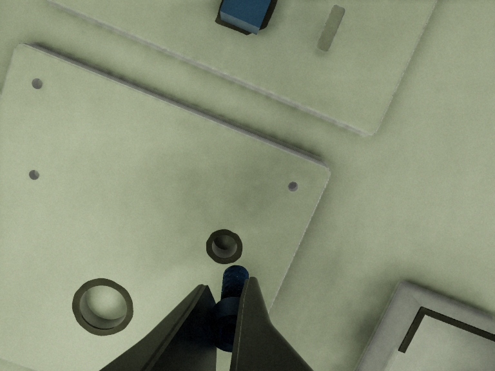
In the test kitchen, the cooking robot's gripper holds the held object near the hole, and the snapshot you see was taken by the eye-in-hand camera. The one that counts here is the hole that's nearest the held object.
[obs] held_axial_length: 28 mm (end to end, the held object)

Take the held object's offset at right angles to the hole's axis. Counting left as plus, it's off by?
-4.7 mm
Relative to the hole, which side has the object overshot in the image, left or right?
Right
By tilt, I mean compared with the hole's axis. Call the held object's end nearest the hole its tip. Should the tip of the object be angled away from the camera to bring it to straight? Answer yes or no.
yes
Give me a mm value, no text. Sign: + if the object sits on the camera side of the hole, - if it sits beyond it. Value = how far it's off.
-4.9
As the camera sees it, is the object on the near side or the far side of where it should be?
the far side
